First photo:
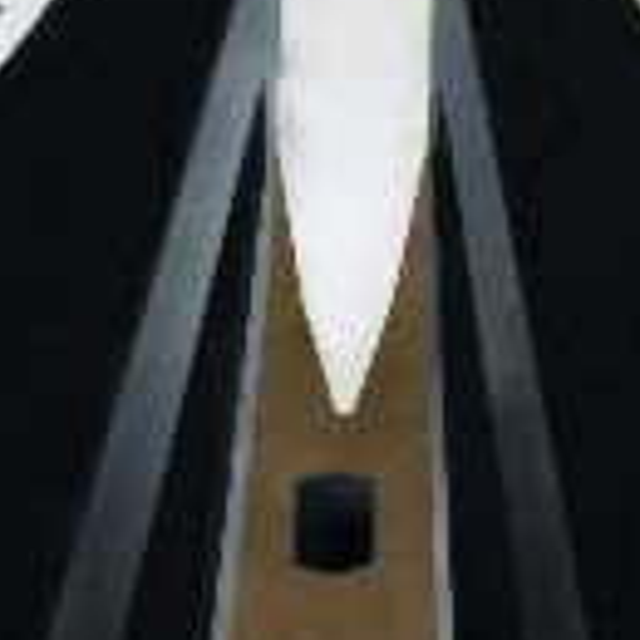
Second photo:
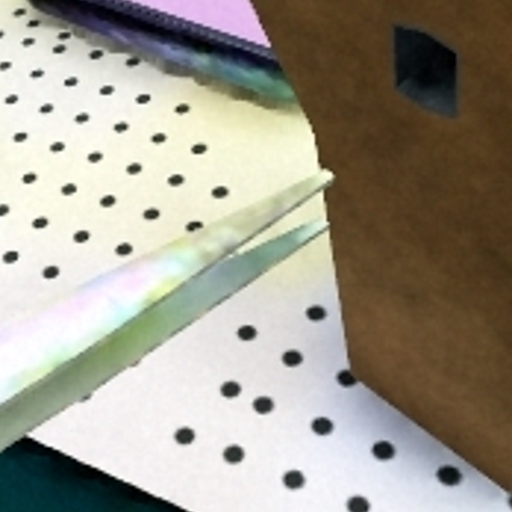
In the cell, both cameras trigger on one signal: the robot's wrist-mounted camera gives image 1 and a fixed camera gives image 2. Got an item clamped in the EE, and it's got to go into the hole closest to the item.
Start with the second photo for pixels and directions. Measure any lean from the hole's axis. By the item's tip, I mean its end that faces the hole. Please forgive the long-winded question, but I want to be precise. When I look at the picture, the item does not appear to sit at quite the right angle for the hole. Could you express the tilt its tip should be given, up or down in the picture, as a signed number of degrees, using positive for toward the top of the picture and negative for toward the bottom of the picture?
+6°

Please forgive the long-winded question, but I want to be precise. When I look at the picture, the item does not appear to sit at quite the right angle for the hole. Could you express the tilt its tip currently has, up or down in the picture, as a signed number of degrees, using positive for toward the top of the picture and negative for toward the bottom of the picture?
-6°

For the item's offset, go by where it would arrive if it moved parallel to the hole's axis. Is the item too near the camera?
No

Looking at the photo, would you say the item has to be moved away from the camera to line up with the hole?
No

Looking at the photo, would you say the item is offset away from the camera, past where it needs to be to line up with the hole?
Yes

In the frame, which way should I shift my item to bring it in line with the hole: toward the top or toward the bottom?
top

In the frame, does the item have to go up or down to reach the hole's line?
It has to go up in the frame.

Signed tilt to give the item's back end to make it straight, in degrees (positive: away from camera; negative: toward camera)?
+8°
